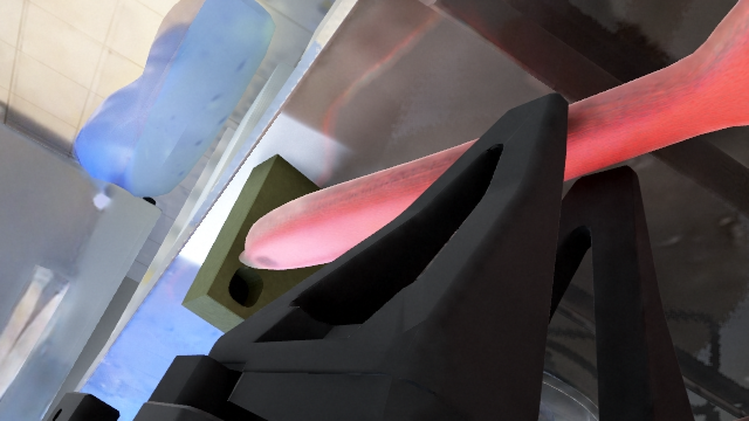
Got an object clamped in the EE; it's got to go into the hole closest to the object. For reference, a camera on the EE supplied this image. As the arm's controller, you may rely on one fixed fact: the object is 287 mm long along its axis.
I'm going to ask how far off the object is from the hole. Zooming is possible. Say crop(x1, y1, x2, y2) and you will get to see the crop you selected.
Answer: crop(170, 160, 320, 310)
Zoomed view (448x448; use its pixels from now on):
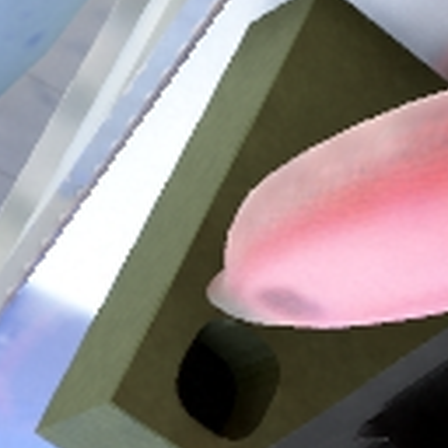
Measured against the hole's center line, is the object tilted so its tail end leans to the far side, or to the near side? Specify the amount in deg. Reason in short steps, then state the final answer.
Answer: If it were straight, the object would be seen about 35° from end-on
It's seen about 28° from end-on
Its tail end leans 35 - 28 = 7° to the near side, so its leading end points to the far side
Final answer: near side, 7 degrees
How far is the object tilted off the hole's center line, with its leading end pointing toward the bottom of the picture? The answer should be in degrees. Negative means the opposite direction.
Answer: -2
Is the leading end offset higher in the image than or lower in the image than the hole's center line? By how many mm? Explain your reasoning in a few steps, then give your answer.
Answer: Leading end at (224, 292), hole at (228, 378)
Gap along the axis ≈ 3.1 mm
Pushed straight in, it lands at (211, 297)
Its miss has a component of 81.2 px toward the top of the picture
Scale that way ≈ 8.03 px/mm
Offset = 81.2 / 8.03 = 10.1 mm
Final answer: higher, 10.1 mm
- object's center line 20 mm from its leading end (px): (300, 265)
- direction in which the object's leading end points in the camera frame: [-0.58, 0.21, 0.79]
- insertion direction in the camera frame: [-0.65, 0.28, 0.71]
